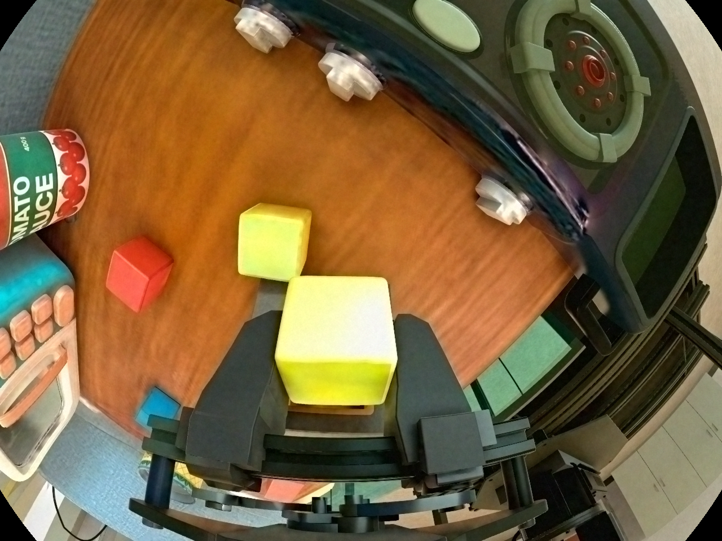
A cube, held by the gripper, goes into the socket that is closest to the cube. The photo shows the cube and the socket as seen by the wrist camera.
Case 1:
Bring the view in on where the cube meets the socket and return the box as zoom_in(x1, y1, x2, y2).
zoom_in(230, 280, 470, 520)
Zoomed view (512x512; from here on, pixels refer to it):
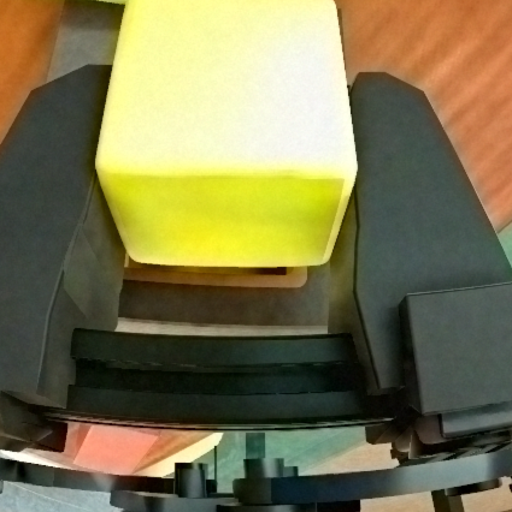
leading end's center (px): [230, 185]
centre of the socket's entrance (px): [205, 190]
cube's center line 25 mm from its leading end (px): [226, 89]
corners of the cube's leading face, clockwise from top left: [148, 109], [316, 111], [329, 268], [130, 266]
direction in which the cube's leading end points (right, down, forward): [-0.04, 0.75, 0.67]
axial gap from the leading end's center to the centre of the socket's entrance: 18.1 mm
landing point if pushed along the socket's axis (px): [231, 220]
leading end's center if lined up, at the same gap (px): [201, 151]

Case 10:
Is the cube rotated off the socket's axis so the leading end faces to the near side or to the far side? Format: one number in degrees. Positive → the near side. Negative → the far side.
8

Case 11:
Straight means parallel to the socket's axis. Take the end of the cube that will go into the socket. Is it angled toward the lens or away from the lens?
Toward the lens

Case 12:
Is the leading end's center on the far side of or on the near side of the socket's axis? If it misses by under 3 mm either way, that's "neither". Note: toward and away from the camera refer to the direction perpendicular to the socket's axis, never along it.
near side

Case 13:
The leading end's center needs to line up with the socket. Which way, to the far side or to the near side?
far side

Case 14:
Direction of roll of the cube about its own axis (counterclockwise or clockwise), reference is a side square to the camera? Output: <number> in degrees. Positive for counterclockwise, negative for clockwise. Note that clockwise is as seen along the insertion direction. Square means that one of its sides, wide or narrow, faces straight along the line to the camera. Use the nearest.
-3

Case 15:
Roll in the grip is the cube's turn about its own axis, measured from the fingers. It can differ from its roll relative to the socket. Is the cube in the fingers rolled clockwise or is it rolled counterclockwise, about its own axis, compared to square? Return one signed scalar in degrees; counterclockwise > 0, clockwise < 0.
-1
